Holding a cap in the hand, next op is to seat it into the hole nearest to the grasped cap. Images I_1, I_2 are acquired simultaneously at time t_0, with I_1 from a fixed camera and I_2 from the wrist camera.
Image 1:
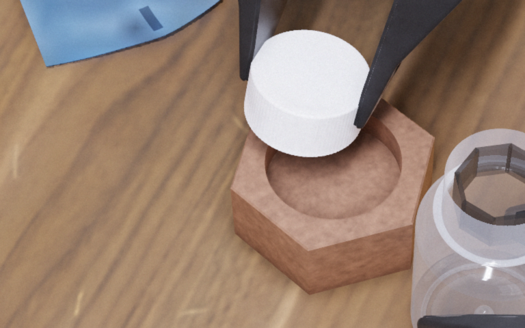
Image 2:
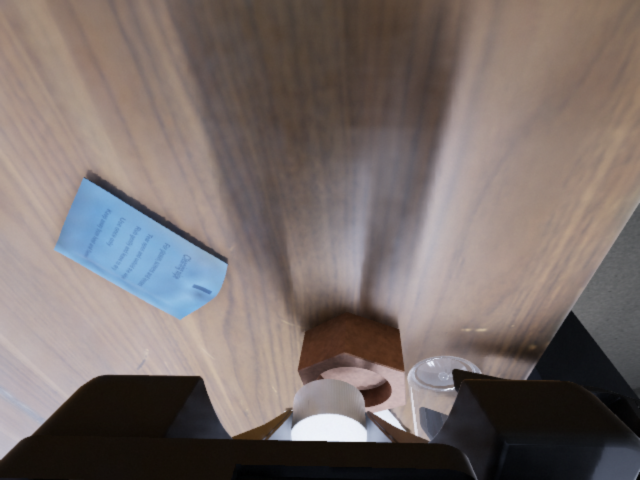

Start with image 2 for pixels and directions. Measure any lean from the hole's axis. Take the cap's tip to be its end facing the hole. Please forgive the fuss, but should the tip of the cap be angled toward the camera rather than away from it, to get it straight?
Yes
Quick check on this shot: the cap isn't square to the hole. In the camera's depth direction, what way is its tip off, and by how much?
Away from the camera, 10°
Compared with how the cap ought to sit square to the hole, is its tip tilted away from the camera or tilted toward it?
Away from the camera
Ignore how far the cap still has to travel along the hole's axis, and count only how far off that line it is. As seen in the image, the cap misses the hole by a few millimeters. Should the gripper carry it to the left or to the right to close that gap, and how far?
To the right, 12.5 mm
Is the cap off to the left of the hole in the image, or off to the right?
It's off to the left.
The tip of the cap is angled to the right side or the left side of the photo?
It is angled to the left side.
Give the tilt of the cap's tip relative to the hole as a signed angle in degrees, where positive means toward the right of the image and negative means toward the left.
-6°
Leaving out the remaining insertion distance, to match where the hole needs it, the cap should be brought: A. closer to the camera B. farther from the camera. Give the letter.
B
